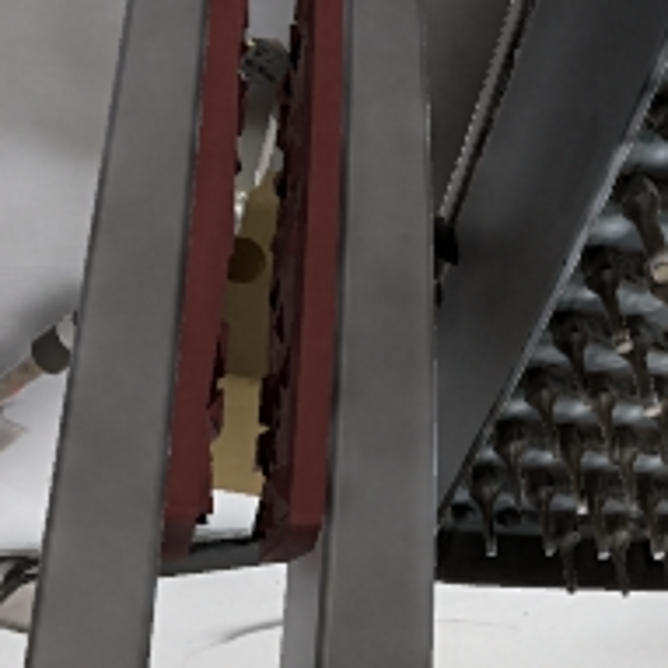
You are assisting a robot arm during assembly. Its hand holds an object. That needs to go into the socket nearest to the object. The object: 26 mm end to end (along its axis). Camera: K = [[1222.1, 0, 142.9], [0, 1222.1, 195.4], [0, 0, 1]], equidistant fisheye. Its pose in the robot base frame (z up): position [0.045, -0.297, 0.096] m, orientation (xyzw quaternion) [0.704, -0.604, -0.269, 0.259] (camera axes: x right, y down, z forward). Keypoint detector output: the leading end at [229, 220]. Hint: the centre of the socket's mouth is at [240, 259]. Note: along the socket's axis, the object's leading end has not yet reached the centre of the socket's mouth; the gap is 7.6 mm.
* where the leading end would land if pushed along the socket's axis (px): [216, 256]
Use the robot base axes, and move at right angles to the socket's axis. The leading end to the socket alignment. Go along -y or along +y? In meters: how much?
-y, 0.0024 m
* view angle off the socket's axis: 29°
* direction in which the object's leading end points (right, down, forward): [-0.05, 0.50, 0.87]
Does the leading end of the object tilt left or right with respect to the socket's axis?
right
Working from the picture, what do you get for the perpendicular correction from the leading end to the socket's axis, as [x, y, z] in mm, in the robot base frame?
[0.0, -2.4, 0.0]
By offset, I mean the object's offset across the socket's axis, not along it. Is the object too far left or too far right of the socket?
left
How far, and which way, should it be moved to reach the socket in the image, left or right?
2.4 mm right
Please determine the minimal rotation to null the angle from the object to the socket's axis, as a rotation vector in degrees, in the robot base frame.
[1, 0, -3]
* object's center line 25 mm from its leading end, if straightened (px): [281, 66]
